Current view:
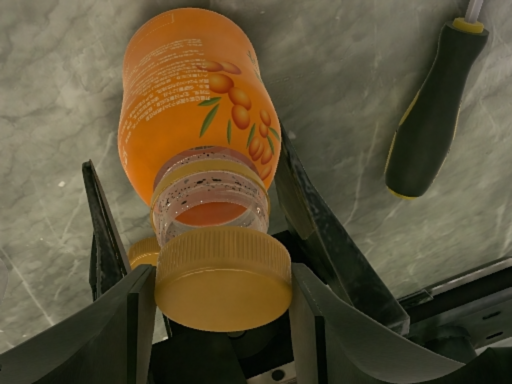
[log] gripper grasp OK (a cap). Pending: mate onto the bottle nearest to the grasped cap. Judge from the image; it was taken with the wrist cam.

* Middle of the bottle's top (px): [214, 237]
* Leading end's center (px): [224, 265]
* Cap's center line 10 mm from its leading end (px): [224, 294]
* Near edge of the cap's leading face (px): [217, 225]
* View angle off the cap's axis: 58 deg
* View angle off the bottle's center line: 48 deg
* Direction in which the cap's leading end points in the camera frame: [-0.03, -0.75, 0.66]
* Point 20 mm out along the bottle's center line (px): [221, 288]
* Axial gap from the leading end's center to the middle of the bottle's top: 11.2 mm
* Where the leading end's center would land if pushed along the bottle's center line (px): [220, 238]
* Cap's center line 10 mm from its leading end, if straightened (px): [228, 291]

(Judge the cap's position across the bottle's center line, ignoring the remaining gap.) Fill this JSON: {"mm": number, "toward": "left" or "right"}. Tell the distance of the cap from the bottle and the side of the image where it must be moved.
{"mm": 1.8, "toward": "left"}

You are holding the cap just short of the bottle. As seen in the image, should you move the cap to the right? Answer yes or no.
No

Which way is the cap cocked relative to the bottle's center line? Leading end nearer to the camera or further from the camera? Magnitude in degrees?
Nearer, 6 deg

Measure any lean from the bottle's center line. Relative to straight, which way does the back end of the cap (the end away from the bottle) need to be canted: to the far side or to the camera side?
Camera side

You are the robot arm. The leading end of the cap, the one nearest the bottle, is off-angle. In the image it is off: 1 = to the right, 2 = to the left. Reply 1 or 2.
1

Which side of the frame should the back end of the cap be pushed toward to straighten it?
Right

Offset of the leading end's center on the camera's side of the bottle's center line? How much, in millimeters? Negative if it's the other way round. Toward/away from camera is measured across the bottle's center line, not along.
-0.6
